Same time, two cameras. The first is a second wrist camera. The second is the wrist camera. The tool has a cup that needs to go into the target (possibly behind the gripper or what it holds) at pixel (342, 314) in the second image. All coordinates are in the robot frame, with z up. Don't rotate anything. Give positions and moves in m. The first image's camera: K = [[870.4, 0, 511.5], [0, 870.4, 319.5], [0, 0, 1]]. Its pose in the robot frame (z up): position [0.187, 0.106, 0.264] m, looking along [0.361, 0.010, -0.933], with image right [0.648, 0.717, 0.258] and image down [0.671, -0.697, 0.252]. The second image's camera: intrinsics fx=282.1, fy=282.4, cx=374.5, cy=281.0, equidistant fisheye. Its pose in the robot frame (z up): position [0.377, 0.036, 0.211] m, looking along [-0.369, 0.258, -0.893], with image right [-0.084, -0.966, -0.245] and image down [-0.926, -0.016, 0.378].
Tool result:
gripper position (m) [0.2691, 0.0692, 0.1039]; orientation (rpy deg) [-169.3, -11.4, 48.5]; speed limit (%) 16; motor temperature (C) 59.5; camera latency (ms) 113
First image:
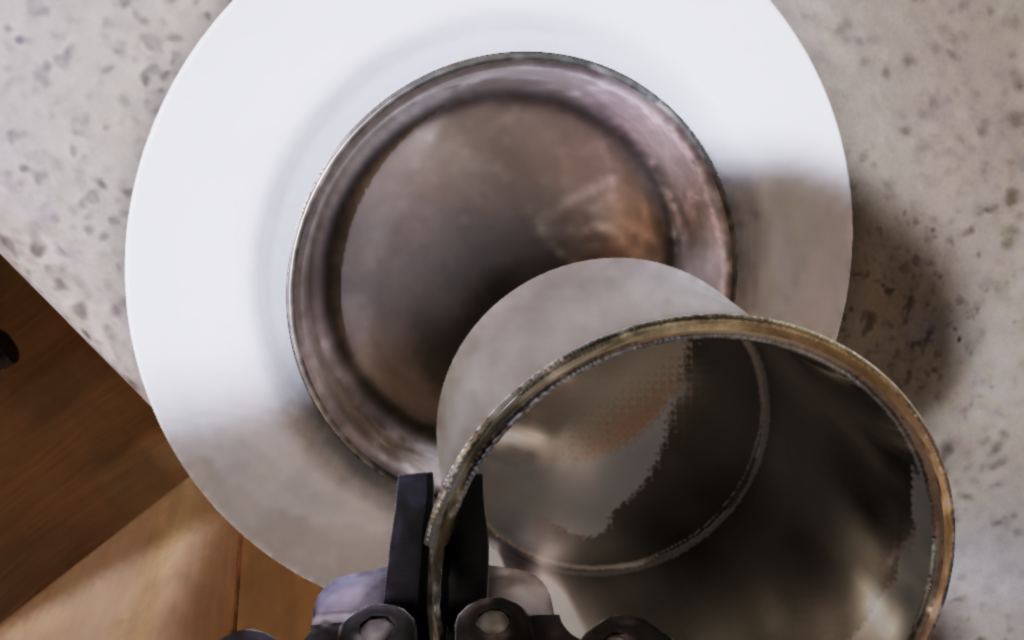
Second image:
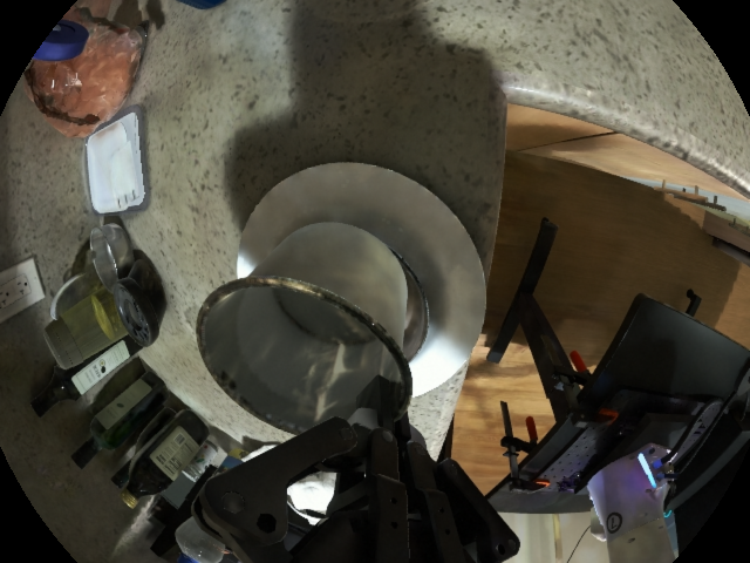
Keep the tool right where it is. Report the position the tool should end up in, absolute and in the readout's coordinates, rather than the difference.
[0.2691, 0.0692, 0.1039]
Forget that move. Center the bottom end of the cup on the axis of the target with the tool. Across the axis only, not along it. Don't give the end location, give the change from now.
[-0.0326, 0.0092, 0.0000]
